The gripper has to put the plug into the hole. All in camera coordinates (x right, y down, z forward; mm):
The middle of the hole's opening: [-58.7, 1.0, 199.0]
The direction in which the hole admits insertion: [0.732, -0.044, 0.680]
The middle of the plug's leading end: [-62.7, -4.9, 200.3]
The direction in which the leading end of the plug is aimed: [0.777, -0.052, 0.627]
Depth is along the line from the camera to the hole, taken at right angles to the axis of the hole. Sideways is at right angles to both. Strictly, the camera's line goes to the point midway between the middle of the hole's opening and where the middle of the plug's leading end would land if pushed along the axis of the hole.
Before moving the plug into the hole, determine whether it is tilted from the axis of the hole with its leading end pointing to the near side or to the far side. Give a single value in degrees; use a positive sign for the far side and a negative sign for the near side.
-4
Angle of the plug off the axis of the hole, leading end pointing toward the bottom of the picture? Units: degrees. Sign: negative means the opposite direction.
0
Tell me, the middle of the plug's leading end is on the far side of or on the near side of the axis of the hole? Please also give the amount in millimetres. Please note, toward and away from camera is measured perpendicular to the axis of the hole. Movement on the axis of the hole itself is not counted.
3.6 mm to the far side
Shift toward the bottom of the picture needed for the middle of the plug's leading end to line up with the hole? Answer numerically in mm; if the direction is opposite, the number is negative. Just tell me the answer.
6.0
